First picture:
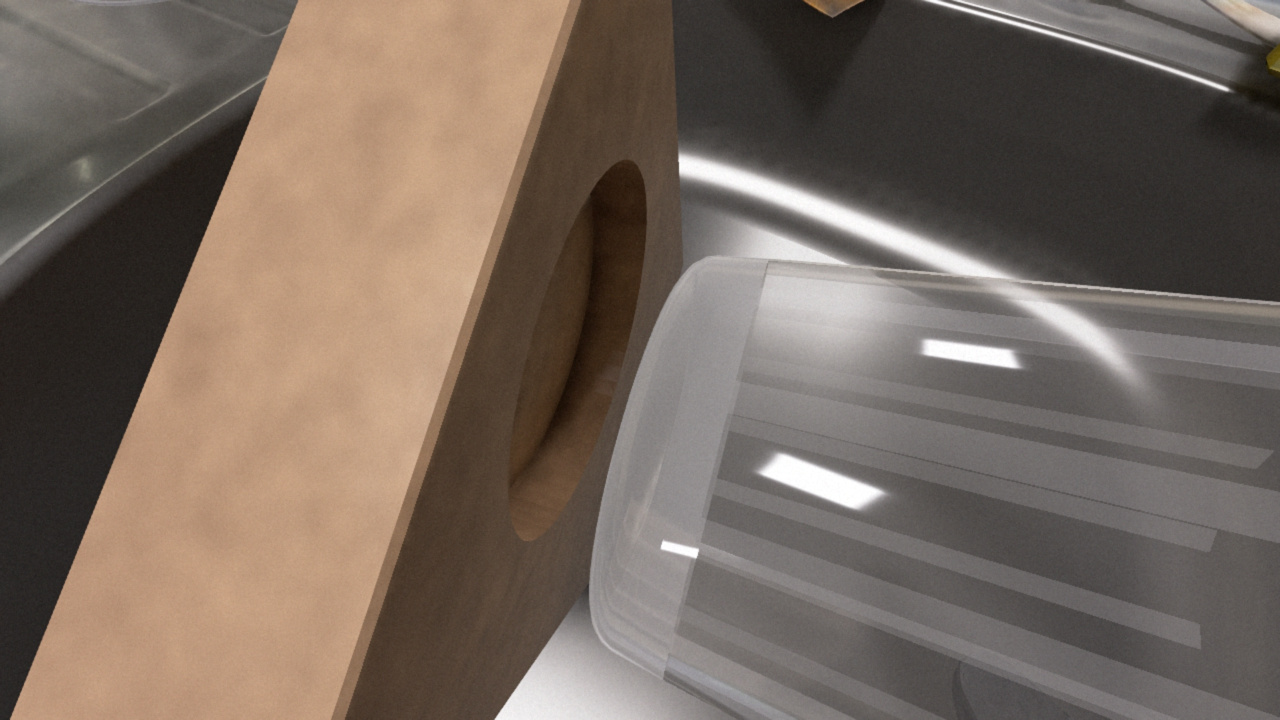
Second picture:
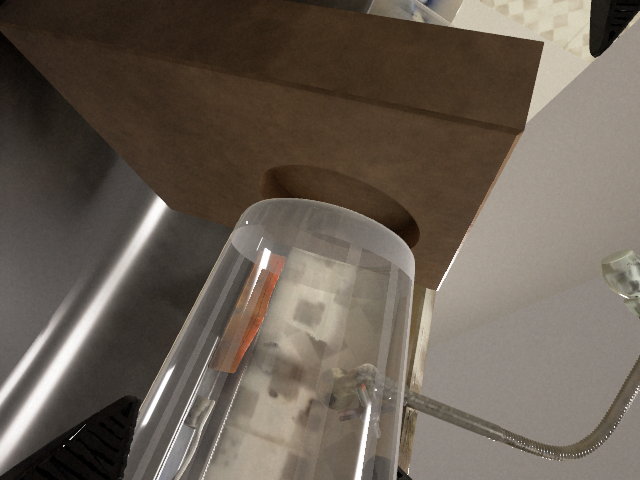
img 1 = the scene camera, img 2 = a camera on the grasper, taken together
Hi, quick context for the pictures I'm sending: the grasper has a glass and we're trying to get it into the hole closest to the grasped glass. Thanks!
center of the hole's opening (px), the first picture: (594, 353)
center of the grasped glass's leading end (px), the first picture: (651, 438)
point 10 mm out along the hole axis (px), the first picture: (647, 368)
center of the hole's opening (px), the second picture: (336, 215)
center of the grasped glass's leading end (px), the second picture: (328, 237)
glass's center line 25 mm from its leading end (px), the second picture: (309, 303)
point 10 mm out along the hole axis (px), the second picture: (328, 237)
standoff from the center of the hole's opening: 14.4 mm
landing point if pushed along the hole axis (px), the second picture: (341, 203)
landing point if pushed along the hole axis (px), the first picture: (571, 414)
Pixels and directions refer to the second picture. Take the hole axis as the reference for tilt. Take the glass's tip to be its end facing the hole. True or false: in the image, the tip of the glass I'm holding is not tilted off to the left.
False
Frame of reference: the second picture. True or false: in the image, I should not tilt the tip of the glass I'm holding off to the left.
True
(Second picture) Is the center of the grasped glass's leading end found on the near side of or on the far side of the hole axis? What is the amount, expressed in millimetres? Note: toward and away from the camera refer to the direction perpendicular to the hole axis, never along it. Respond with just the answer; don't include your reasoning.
11.9 mm to the near side
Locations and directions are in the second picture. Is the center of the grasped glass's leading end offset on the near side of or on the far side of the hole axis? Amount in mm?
11.9 mm to the near side
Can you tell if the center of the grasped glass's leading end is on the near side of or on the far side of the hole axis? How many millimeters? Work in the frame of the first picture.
3.4 mm to the near side
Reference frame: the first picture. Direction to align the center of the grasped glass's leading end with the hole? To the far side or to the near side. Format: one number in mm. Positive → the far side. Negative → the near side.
+3.4
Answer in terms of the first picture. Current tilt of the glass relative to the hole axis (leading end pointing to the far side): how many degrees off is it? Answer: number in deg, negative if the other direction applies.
+4
